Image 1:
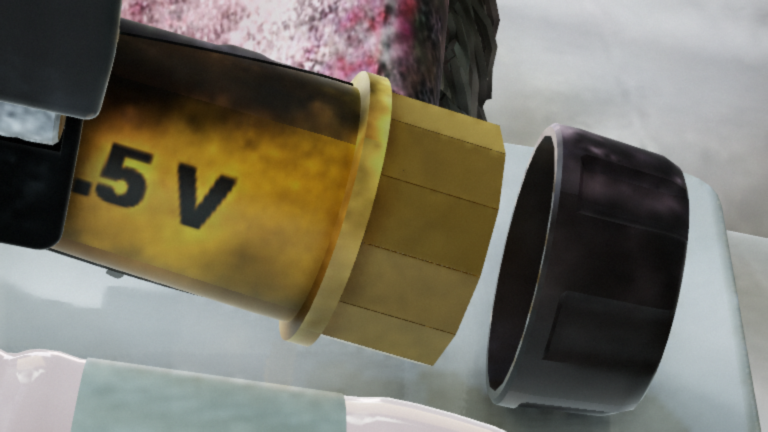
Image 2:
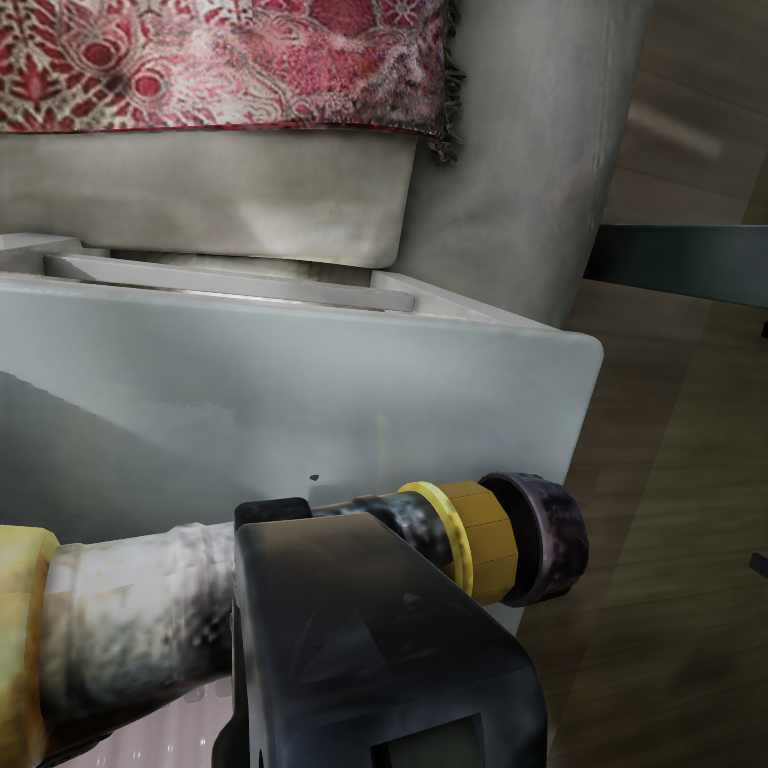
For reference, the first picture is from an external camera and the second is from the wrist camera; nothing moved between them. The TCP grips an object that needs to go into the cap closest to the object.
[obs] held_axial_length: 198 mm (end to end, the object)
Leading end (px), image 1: [458, 245]
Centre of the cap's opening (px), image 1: [520, 262]
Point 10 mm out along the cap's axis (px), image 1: [466, 251]
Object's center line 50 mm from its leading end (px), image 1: [193, 167]
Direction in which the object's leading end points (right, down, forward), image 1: [0.94, 0.28, 0.19]
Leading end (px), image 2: [475, 539]
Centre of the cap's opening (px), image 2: [499, 536]
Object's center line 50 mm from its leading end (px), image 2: [360, 565]
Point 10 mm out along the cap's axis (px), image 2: [478, 538]
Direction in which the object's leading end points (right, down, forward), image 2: [0.88, -0.02, 0.47]
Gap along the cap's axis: 11.6 mm
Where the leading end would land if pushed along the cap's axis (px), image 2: [500, 537]
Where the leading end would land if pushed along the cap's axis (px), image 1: [521, 259]

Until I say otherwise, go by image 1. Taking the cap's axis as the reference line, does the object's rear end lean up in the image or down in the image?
Up

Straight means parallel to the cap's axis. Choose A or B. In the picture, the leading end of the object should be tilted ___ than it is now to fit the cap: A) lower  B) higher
B

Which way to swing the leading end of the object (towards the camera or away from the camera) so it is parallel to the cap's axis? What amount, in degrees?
Towards, 6 degrees

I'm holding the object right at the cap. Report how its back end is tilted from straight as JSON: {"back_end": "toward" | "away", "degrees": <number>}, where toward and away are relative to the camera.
{"back_end": "toward", "degrees": 6}

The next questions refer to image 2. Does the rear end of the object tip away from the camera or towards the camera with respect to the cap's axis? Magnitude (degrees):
Towards, 4 degrees

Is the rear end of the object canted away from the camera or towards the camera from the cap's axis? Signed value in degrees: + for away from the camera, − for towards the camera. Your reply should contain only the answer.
-4
